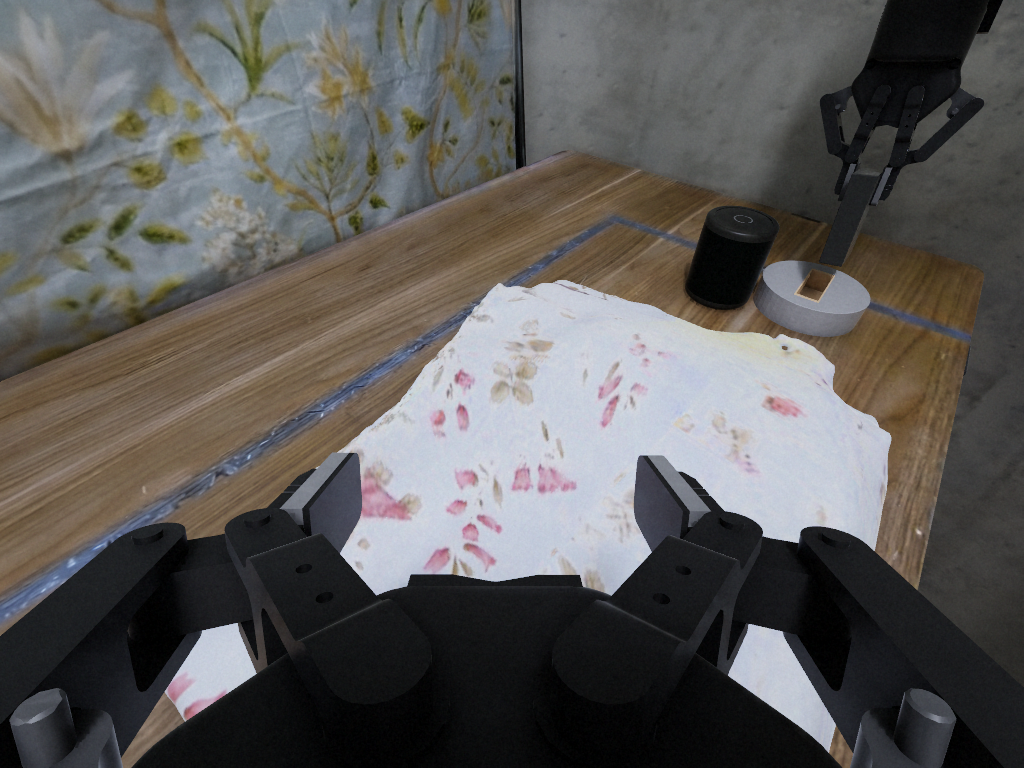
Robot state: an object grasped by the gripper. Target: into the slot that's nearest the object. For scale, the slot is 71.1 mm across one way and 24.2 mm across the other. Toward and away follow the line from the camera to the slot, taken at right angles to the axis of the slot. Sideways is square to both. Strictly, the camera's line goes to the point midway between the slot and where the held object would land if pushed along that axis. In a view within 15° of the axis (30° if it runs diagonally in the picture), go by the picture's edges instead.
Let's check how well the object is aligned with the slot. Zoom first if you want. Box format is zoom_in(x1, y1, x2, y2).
zoom_in(770, 120, 990, 340)
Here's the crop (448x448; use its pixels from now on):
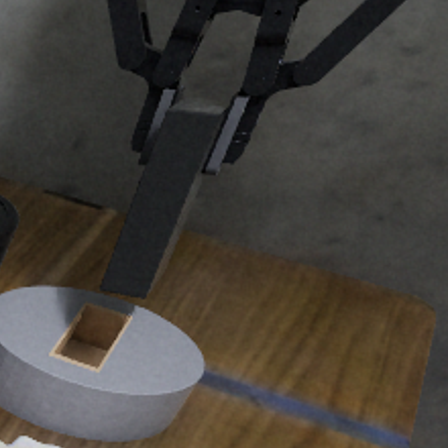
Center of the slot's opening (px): [92, 335]
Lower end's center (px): [132, 281]
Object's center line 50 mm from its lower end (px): [168, 189]
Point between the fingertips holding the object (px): [184, 153]
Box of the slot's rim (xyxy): [53, 305, 128, 368]
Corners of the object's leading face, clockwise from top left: [121, 264], [164, 272], [145, 299], [98, 290]
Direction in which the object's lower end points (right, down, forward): [-0.03, 0.85, 0.53]
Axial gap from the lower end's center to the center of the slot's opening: 36.2 mm
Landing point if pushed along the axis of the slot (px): [102, 336]
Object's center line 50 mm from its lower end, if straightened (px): [179, 195]
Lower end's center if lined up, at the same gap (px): [121, 280]
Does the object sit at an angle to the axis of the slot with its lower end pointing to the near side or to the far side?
Near side
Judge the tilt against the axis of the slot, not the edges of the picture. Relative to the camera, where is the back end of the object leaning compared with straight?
Away from the camera
